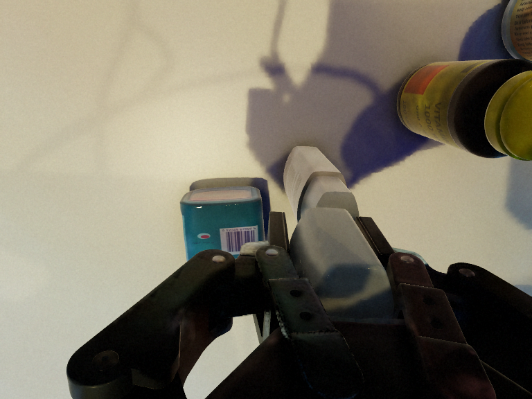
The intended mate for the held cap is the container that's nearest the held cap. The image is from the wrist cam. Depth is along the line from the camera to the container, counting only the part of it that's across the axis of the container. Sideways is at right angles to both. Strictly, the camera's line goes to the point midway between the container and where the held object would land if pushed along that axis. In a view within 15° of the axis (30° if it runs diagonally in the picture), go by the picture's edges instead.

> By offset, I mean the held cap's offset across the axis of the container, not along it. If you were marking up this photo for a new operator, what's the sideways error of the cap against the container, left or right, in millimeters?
Left, 10.6 mm
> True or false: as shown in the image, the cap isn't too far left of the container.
False
